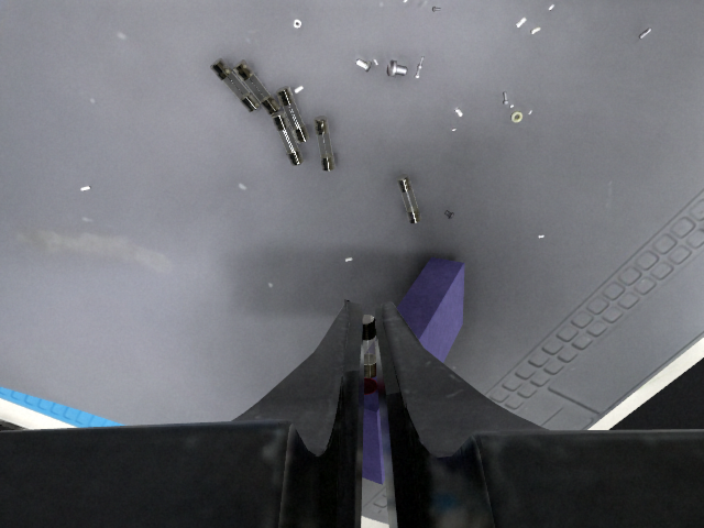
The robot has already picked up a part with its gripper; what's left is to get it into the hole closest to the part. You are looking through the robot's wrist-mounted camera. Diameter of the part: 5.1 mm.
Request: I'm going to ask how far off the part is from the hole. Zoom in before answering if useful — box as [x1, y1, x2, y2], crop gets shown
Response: [250, 290, 410, 450]
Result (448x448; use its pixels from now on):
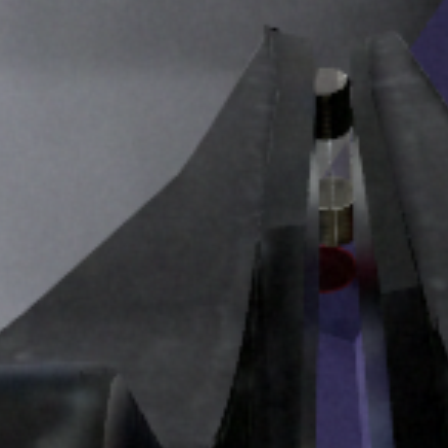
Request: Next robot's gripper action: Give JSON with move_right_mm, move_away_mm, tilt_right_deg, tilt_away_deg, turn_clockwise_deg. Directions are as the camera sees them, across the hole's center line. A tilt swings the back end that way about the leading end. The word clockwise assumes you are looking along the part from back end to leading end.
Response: {"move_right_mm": -1.5, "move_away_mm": 3.1, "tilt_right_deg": 0, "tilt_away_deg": 0, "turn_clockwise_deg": 0}
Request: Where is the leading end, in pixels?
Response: [335, 232]
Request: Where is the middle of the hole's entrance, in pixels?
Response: [323, 268]
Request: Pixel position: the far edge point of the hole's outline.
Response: [322, 246]
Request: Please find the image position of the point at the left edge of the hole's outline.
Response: [293, 271]
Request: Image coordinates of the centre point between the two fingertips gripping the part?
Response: [325, 24]
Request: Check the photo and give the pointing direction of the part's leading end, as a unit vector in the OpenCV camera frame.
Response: [0.08, 0.85, 0.51]
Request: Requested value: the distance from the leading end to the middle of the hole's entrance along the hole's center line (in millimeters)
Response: 7.9 mm
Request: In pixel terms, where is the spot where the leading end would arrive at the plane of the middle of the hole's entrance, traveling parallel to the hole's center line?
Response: [339, 288]
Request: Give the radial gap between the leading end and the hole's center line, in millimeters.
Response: 3.4 mm
